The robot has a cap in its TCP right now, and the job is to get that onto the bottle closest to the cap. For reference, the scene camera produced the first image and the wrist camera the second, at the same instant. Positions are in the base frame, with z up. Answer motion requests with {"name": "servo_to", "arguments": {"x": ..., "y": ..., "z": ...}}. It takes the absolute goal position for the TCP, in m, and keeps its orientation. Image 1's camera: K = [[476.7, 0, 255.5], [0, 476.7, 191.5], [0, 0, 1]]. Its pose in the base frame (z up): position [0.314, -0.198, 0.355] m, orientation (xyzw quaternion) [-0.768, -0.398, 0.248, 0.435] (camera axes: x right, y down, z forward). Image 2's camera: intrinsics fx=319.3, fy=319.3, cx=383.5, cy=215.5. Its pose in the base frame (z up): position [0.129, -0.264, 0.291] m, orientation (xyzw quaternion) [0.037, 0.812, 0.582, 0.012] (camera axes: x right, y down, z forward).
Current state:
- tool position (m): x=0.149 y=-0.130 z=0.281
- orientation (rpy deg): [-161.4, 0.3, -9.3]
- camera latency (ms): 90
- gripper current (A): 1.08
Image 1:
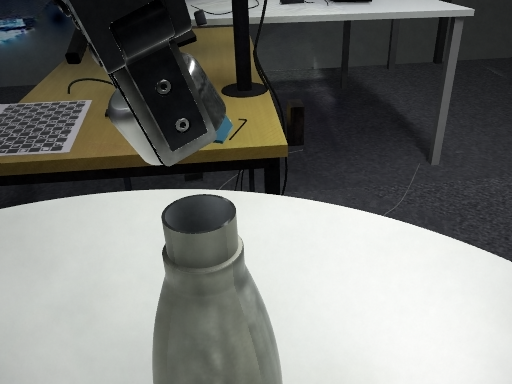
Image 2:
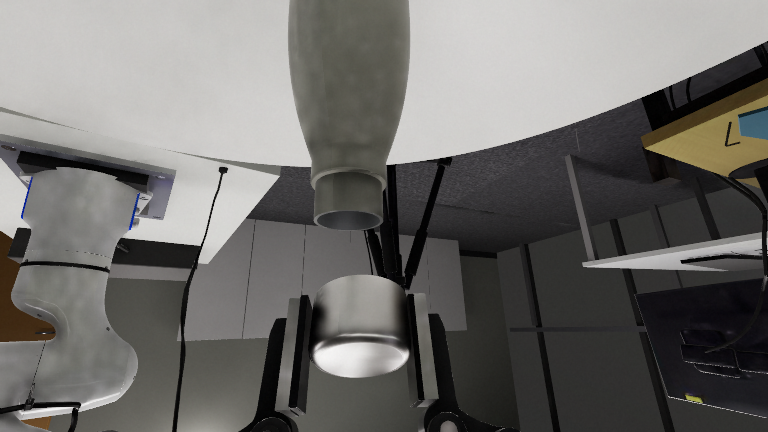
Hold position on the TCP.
{"name": "servo_to", "arguments": {"x": 0.149, "y": -0.130, "z": 0.281}}
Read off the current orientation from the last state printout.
[-161.4, 0.3, -9.3]
